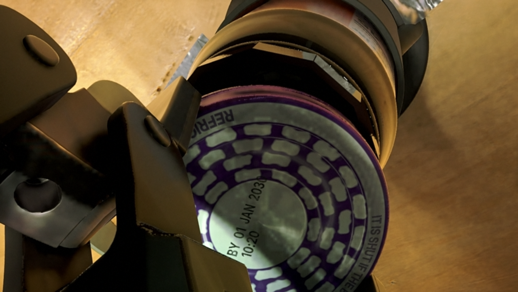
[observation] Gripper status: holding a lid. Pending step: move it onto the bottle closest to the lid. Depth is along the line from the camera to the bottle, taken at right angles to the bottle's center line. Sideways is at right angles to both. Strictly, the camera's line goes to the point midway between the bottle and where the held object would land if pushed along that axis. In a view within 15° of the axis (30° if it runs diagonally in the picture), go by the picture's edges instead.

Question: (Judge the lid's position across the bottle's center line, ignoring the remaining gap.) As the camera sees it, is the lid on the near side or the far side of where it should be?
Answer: the far side
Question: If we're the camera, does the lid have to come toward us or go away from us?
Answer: toward us
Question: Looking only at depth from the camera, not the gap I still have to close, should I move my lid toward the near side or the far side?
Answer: Toward the near side.
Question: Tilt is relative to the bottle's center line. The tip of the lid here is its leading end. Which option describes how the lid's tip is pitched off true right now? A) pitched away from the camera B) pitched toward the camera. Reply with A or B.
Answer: A
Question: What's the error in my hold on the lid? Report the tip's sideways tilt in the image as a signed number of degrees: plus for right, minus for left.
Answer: -16°
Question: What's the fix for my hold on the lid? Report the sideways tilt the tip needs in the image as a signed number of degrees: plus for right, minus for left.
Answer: 16°
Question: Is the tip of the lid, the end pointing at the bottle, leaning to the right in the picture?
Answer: No
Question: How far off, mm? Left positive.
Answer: -4.2 mm
